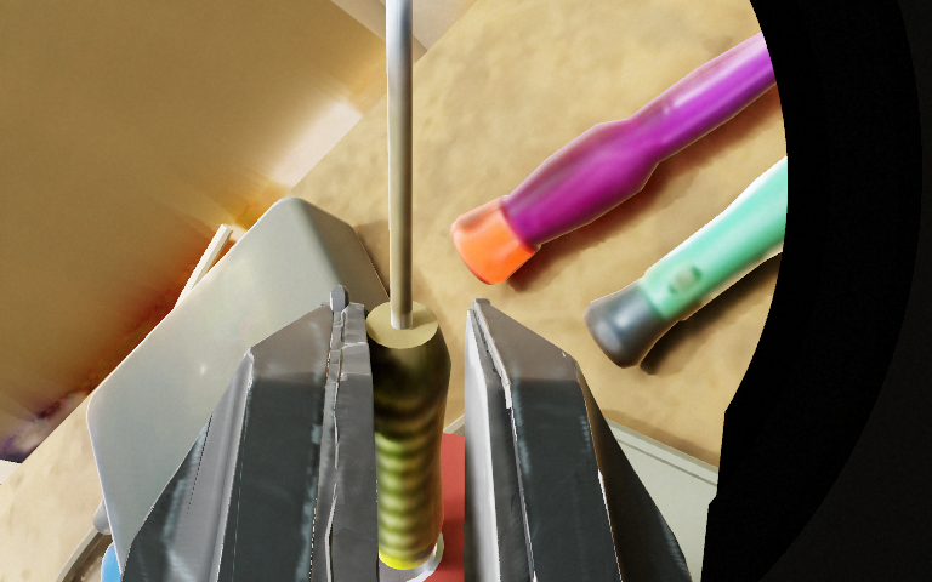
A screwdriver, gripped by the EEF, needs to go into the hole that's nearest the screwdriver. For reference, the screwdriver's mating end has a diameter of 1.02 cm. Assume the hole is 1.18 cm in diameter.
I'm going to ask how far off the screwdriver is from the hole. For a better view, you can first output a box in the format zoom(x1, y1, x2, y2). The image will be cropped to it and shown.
zoom(280, 312, 550, 582)
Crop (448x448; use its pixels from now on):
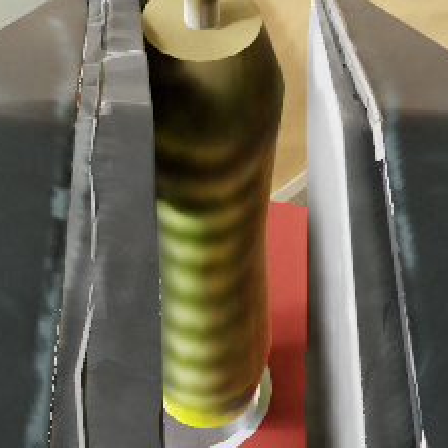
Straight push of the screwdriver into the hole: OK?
No. Shift the screwdriver 1.6 mm left. Then guide it straight in.
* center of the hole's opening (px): (187, 388)
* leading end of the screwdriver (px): (207, 385)
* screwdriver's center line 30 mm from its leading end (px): (203, 129)
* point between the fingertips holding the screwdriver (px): (212, 6)
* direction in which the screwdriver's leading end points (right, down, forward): [-0.03, 0.76, 0.65]
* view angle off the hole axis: 35.7°
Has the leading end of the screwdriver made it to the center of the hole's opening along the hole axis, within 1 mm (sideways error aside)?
yes
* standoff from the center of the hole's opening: 0.5 mm
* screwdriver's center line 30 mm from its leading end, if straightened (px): (190, 129)
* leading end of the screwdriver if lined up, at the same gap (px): (187, 385)
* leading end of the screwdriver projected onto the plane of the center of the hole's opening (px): (207, 389)
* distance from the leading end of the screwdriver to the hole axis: 1.7 mm
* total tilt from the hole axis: 1.8°
